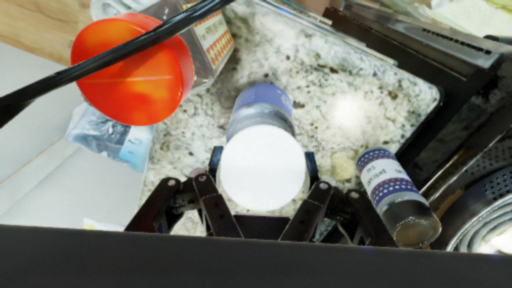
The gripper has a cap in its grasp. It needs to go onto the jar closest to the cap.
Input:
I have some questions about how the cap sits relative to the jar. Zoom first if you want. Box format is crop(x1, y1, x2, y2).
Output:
crop(180, 100, 340, 260)
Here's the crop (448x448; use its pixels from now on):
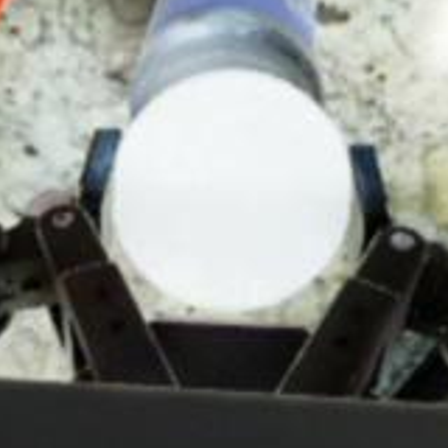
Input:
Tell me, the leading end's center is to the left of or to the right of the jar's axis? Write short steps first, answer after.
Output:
Leading end at (231, 185), jar at (222, 135)
Gap along the axis ≈ 25.1 mm
Pushed straight on, it lands at (233, 137)
Its miss has a component of 11.2 px to the right
Scale that way ≈ 3.22 px/mm
Offset = 11.2 / 3.22 = 3.5 mm
=> right
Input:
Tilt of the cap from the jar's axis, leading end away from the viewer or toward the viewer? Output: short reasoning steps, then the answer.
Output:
Leading end at (231, 185)
10 mm back along its center line: (231, 192)
If it were straight, that would be at (229, 208)
The difference has a component of 13.1 px toward the viewer
At about 2.94 px/mm, that's 13.1 / 2.94 = 4.5 mm
Its back end leans asin(4.5 / 10) = 27° that way, so its leading end points away from the viewer
=> away
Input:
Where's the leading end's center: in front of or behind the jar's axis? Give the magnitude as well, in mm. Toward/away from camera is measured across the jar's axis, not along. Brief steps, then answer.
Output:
Leading end at (231, 185), jar at (222, 135)
Gap along the axis ≈ 25.1 mm
Pushed straight on, it lands at (233, 137)
Its miss has a component of 0.9 px away from the viewer
Scale that way ≈ 2.69 px/mm
Offset = 0.9 / 2.69 = 0.3 mm
=> behind, 0.3 mm
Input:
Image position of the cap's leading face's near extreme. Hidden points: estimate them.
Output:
(238, 68)
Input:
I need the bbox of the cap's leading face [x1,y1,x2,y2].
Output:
[115, 68, 348, 299]
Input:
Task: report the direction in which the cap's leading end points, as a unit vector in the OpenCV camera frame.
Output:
[0.02, -0.10, 0.99]
